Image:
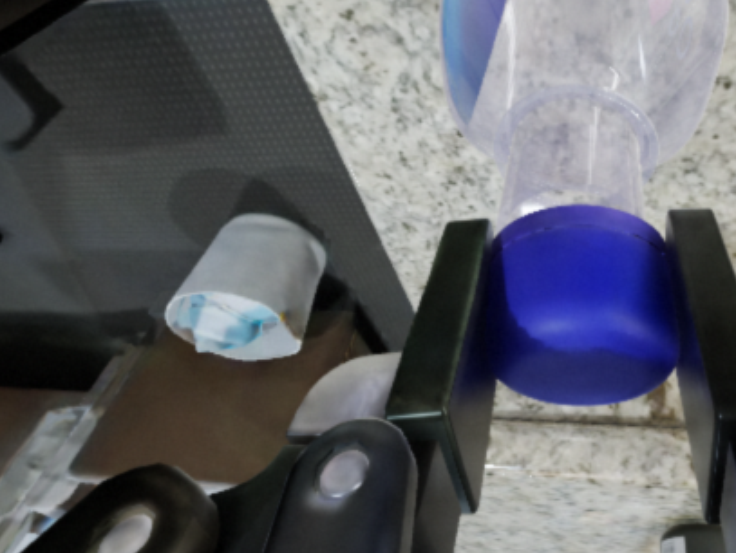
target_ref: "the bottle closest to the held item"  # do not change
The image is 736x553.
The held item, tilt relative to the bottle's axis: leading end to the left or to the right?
left
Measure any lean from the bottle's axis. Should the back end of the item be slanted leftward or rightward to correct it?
It should be slanted leftward.
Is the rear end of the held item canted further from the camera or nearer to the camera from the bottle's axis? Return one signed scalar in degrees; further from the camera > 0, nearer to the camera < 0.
4
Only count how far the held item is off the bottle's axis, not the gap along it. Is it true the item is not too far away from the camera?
No
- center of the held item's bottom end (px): x=576, y=260
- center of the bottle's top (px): x=570, y=235
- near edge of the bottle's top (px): x=572, y=180
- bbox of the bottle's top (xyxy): [496, 181, 647, 280]
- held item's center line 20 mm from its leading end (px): x=580, y=375
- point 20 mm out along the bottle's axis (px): x=564, y=343
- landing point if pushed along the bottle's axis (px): x=577, y=253
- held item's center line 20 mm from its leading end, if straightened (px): x=572, y=370
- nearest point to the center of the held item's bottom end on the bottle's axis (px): x=569, y=242
